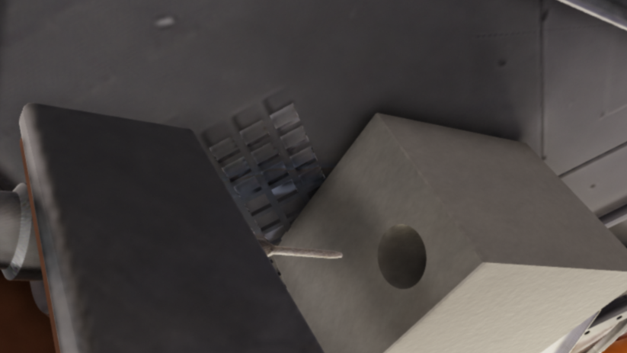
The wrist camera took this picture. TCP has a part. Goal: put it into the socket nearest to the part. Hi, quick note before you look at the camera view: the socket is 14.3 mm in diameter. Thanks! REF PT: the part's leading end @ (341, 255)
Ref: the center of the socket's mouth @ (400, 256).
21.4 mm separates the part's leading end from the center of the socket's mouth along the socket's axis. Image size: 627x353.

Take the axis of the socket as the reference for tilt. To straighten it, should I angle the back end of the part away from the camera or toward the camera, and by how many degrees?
Away from the camera, 6 degrees
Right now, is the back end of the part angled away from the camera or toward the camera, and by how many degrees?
Toward the camera, 6 degrees
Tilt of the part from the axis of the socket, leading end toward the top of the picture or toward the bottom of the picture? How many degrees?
down, 1 degree
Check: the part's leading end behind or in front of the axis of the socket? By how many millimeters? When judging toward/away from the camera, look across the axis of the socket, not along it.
in front, 5 mm
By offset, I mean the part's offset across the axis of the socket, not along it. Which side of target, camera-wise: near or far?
Near.
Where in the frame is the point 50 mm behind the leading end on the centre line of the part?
(121, 237)
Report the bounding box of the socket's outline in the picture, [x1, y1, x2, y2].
[377, 224, 426, 288]
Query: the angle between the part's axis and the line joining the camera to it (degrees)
43 degrees
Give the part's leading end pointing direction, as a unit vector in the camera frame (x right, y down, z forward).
[0.84, 0.17, 0.51]
